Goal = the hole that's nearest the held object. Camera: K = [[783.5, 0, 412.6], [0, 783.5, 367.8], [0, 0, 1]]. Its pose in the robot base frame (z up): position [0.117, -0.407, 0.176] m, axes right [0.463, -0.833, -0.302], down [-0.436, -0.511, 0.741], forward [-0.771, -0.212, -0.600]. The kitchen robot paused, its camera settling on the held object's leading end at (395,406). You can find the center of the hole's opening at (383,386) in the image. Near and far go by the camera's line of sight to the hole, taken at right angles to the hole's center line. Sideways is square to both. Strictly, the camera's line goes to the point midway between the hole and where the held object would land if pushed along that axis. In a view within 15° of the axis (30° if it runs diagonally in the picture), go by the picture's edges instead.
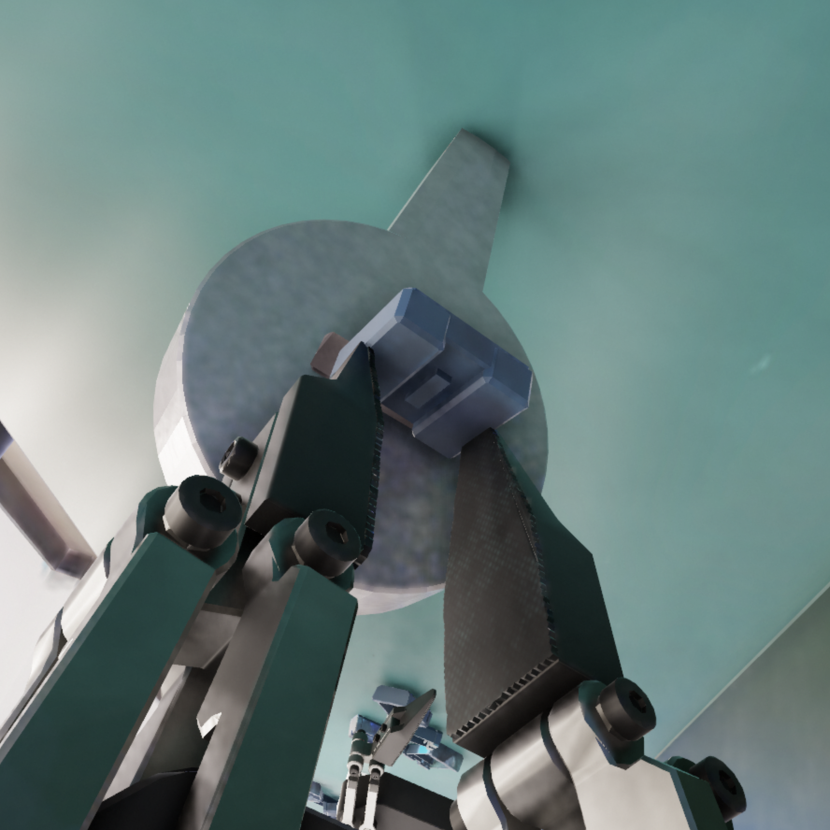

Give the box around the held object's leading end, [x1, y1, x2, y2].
[324, 348, 458, 463]

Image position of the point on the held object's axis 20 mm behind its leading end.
(457,355)

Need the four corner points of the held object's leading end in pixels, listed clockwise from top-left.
(339,348), (458,425), (450,463), (324,384)

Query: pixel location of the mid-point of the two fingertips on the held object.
(418,392)

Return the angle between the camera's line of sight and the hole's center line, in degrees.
37°

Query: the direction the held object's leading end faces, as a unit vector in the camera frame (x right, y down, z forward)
[-0.57, 0.48, 0.67]

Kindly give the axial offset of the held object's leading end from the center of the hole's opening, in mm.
3.0 mm

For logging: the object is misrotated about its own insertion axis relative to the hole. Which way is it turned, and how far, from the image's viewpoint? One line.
counterclockwise 2 degrees

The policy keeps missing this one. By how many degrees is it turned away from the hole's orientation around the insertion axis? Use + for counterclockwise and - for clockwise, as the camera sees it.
2°

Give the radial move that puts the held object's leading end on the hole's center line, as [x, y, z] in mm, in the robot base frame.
[0.0, 2.9, -4.7]

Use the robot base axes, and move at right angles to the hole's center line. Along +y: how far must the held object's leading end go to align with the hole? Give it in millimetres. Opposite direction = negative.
2.9

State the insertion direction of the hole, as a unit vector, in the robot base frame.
[-1.00, 0.00, 0.00]

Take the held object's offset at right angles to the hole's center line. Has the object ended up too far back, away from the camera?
No

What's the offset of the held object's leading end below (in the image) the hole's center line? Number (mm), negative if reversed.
4.3

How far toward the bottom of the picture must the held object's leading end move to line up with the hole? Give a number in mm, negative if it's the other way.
-4.3

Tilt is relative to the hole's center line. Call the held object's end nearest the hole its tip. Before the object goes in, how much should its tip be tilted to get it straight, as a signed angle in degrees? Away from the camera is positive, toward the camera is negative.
+9°

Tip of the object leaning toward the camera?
Yes
